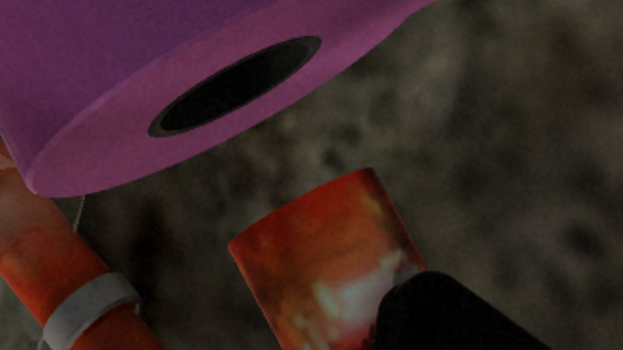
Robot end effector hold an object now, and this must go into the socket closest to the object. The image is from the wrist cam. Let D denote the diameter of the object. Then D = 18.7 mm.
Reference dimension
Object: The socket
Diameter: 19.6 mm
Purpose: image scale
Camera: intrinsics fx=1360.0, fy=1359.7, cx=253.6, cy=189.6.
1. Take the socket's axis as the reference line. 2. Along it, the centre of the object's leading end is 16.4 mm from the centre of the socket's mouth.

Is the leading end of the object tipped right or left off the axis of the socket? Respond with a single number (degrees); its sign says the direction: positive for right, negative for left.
+0.2

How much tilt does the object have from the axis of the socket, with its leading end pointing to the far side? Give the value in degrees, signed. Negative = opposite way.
+0.3

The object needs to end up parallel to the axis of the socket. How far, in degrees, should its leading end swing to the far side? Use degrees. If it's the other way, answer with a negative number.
-0.3

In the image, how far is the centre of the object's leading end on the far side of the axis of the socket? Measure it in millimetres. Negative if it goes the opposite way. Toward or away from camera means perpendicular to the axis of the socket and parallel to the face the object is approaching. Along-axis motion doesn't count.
-2.5
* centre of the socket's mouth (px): (235, 88)
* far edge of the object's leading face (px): (305, 216)
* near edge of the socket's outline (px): (225, 70)
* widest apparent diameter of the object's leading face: 166 px
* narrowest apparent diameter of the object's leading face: 21 px
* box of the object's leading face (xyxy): [227, 167, 373, 248]
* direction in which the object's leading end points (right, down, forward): [-0.47, -0.87, 0.15]
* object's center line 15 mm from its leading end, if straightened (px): (364, 325)
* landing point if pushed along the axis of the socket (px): (232, 84)
